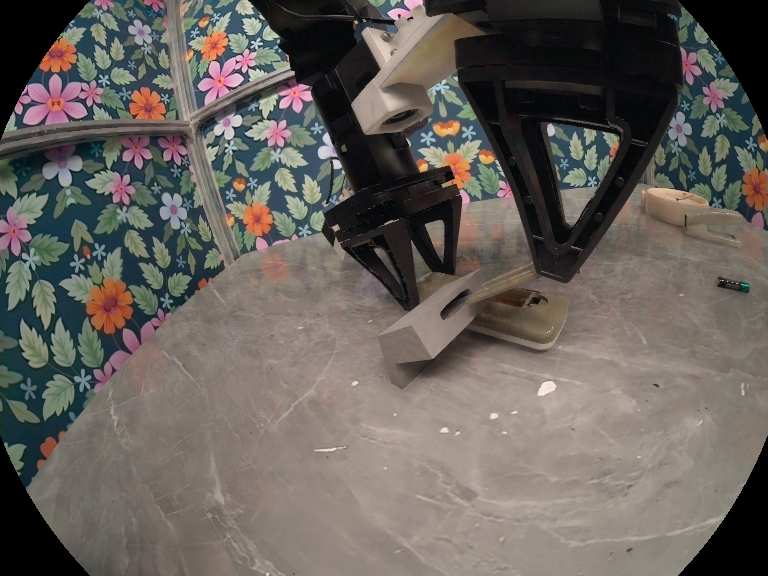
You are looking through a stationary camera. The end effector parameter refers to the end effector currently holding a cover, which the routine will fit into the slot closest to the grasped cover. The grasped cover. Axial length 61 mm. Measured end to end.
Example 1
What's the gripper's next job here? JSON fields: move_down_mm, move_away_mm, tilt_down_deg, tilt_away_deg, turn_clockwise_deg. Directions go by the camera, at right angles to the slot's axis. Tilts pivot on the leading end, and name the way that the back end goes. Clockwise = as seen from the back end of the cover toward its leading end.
{"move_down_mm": 1.4, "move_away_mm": -10.6, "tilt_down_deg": 0, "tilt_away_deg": -5, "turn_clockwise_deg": 0}
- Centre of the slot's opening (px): (457, 303)
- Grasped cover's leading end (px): (474, 294)
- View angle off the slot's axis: 44.5°
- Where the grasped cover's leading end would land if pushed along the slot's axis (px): (469, 296)
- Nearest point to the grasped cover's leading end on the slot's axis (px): (462, 301)
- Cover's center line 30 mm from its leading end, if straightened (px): (519, 276)
